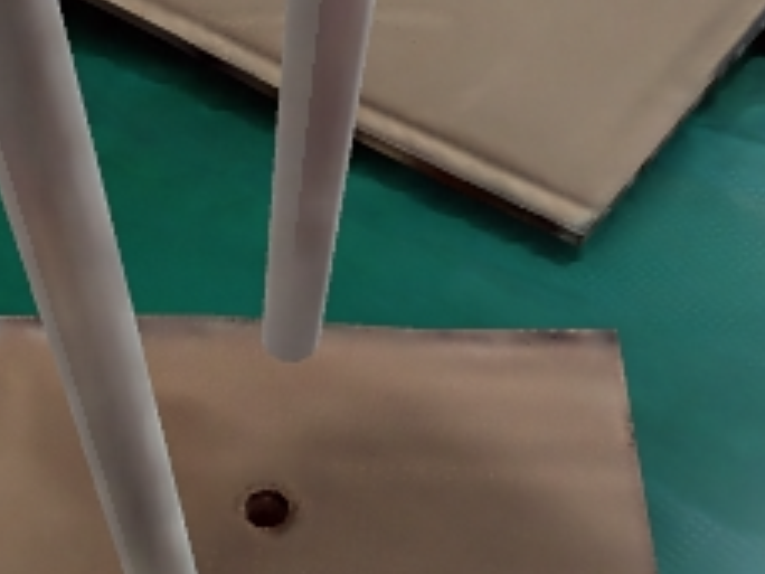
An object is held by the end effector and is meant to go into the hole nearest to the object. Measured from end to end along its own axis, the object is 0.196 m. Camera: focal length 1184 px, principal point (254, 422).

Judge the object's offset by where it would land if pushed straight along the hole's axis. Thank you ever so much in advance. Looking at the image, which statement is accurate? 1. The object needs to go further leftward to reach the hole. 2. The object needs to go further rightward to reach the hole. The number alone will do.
1
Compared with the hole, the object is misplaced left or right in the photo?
Right
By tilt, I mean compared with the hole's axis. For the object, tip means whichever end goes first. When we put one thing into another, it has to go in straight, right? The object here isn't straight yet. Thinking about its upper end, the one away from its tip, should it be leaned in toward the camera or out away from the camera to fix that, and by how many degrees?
Out away from the camera, 15 degrees.
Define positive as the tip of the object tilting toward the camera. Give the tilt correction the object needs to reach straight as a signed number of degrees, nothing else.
15
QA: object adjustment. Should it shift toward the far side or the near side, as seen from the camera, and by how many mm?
Near side, 0.7 mm
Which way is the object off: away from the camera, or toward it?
away
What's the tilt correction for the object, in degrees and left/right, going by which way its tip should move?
3° right
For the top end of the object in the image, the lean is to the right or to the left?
right
